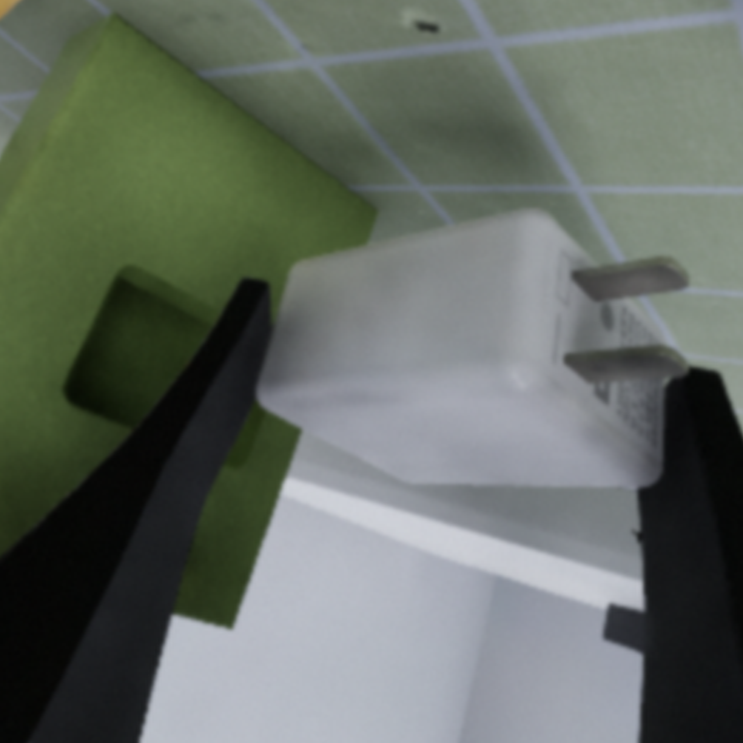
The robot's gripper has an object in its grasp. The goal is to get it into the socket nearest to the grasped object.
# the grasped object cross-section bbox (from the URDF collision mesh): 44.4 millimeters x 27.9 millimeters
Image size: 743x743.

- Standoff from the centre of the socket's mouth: 0.036 m
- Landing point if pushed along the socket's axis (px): [239, 366]

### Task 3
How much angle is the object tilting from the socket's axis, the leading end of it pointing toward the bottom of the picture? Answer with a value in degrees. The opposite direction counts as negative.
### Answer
8

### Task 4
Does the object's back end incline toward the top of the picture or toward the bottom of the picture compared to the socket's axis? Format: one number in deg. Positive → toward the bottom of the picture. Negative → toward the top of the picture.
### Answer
-8
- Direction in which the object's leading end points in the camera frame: [-0.75, 0.19, 0.63]
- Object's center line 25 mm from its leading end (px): [456, 366]
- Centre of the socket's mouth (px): [185, 370]

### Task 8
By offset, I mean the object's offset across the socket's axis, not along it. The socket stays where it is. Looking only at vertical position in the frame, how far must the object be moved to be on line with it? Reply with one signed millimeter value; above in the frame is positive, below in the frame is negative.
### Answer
-2 mm
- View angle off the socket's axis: 30 deg

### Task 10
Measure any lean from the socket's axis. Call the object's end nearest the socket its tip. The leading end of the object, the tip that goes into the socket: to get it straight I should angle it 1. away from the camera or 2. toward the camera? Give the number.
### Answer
1

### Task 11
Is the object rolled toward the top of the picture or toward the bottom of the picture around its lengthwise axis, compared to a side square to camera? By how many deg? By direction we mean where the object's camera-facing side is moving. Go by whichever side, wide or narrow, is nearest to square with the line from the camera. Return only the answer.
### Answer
26 deg up
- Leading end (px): [347, 376]
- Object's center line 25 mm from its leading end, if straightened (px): [447, 385]

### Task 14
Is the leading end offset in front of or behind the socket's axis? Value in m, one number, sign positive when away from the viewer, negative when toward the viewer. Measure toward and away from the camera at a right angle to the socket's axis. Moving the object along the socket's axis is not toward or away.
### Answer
0.013
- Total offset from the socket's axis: 0.013 m
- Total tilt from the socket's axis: 9 deg
